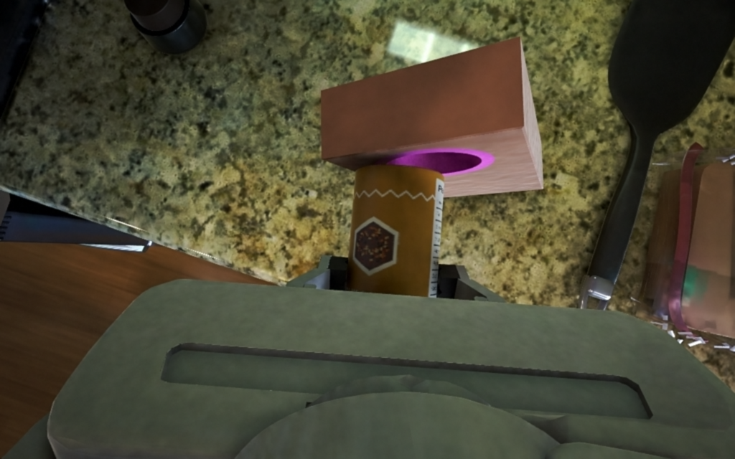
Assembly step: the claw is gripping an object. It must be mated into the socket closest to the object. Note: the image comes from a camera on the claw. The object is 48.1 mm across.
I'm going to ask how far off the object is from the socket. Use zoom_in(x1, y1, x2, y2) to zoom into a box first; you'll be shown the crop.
zoom_in(280, 90, 590, 400)
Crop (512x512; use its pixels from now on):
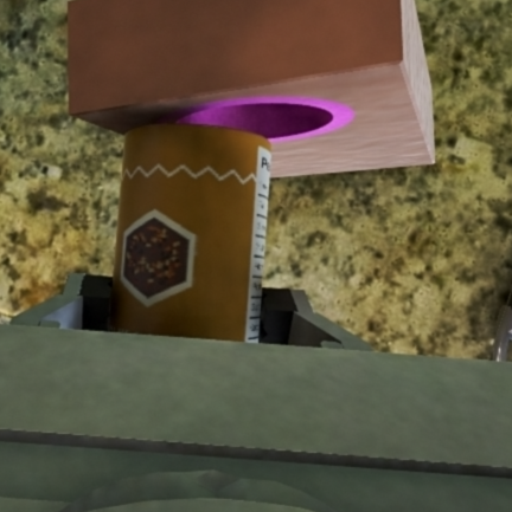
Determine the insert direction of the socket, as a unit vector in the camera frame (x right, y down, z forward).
[-0.02, -1.00, 0.06]
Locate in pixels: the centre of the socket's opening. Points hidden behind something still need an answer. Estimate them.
[251, 124]
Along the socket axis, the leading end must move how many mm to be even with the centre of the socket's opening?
6.0 mm
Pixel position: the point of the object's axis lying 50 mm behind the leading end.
[185, 292]
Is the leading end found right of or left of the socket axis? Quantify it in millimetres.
Left, 18.1 mm
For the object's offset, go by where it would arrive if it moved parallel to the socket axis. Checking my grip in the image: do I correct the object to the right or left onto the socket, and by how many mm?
Right, 18.1 mm
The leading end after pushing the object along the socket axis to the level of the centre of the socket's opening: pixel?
[197, 123]
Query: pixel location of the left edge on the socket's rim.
[174, 127]
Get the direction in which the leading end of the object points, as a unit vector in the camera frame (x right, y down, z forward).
[0.08, -0.99, 0.06]
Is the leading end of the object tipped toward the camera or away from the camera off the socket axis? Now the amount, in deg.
Away, 1°
